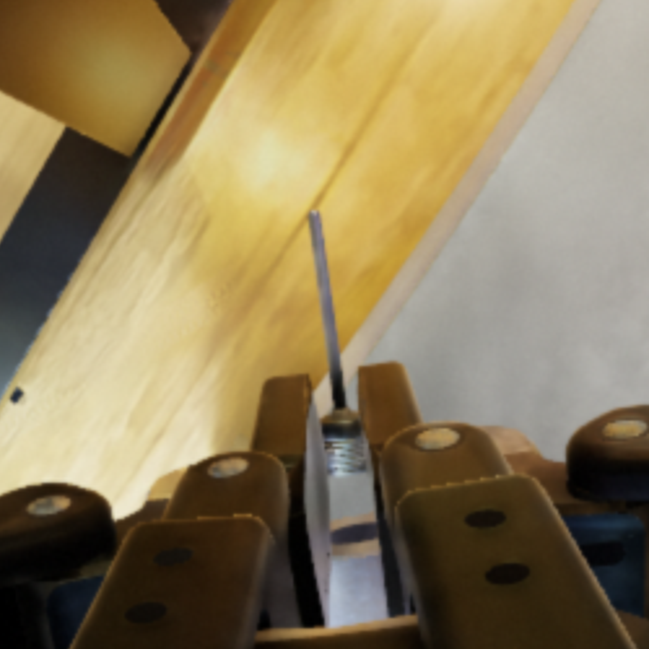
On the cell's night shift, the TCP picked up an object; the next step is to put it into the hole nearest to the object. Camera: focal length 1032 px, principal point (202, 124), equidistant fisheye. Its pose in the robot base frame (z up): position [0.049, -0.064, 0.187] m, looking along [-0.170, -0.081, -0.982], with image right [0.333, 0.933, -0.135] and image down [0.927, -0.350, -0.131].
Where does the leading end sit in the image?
(348, 470)
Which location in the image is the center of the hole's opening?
(358, 533)
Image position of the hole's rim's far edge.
(356, 524)
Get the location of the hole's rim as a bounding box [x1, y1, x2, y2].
[321, 522, 394, 544]
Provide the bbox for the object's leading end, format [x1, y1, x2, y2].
[322, 463, 374, 477]
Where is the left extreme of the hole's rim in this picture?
(321, 538)
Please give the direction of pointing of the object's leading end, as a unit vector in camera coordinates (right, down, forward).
[0.14, 0.98, -0.11]
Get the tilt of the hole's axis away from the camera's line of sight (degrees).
75 degrees
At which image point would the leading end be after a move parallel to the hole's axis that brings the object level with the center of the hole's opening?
(359, 542)
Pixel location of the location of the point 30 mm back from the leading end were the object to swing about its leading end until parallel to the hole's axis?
(315, 268)
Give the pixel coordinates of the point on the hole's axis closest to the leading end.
(347, 463)
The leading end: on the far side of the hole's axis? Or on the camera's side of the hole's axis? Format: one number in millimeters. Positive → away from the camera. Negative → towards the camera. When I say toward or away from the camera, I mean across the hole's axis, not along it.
-5.4
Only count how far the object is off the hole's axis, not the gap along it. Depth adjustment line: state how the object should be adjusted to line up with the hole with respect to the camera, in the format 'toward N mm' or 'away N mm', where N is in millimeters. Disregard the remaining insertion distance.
away 5.4 mm
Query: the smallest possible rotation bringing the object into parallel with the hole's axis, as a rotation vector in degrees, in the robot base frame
[0, -2, 2]
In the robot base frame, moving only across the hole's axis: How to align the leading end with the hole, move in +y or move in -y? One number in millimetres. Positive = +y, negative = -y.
-0.2
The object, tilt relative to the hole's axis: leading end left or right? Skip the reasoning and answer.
left
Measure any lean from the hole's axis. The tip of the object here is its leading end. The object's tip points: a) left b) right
a
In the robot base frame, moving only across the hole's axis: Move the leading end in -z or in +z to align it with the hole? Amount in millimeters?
-z, 5.3 mm
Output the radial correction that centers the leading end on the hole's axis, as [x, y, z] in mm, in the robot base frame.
[0.0, -0.2, -5.3]
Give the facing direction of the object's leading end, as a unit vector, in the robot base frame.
[0.98, -0.21, -0.04]
